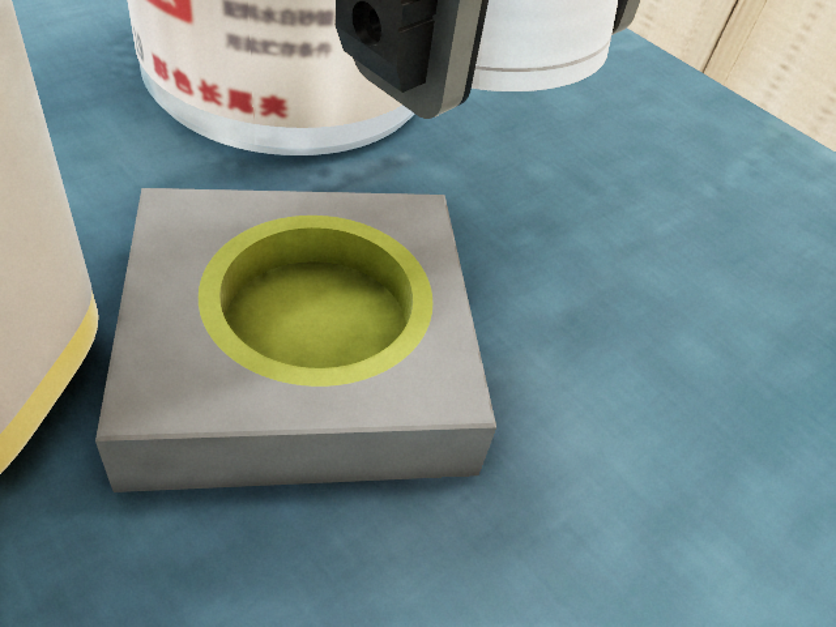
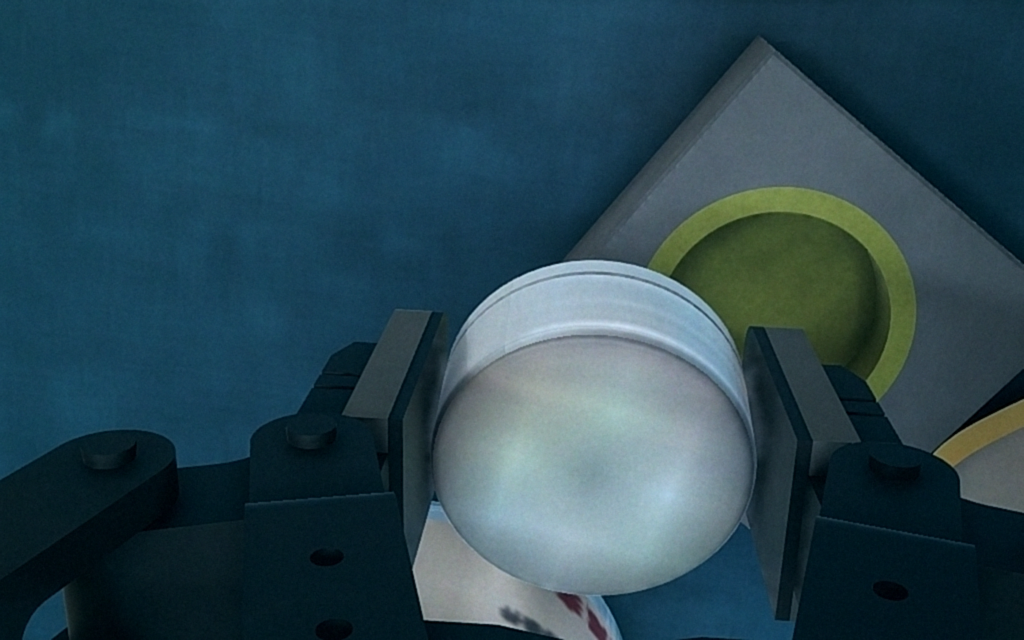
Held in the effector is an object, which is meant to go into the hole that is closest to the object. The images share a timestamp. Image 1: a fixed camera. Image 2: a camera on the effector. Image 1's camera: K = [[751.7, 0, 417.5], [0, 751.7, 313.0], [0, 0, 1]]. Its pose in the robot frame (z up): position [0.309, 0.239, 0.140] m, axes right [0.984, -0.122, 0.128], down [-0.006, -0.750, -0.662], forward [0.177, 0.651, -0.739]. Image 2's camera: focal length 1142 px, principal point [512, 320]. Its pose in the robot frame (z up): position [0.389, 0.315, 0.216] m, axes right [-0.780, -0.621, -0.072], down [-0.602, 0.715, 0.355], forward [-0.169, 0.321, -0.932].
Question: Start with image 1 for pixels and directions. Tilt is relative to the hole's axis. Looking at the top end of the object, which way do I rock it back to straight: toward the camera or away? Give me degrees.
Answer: Toward the camera, 5°

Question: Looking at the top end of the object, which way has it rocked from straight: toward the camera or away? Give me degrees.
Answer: Away from the camera, 5°

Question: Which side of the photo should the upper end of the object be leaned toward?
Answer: The right.

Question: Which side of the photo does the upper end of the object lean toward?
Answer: The left.

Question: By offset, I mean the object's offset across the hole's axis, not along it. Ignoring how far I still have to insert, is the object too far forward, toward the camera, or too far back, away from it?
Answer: It's too far back.

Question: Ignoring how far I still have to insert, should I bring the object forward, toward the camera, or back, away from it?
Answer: I should bring it forward.

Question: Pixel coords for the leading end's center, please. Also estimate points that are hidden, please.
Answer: [495, 41]

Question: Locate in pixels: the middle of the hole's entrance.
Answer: [318, 292]

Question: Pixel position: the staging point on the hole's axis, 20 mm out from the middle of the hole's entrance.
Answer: [321, 223]

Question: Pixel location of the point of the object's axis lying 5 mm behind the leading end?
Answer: [498, 13]

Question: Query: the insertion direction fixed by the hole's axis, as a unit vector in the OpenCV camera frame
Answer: [-0.13, 0.66, 0.74]

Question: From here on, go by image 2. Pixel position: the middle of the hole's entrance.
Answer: [773, 322]

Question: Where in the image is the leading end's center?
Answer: [593, 393]

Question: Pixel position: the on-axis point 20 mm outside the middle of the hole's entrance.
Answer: [790, 365]

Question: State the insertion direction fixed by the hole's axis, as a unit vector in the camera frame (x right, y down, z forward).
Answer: [0.07, -0.36, 0.93]

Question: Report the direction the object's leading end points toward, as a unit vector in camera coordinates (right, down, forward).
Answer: [0.07, -0.48, 0.87]

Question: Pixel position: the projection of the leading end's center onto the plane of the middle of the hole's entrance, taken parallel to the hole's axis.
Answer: [595, 270]

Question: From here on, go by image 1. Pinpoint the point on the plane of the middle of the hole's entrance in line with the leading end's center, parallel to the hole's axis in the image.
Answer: [449, 251]

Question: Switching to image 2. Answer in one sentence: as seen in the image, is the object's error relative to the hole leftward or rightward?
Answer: Its error is leftward.
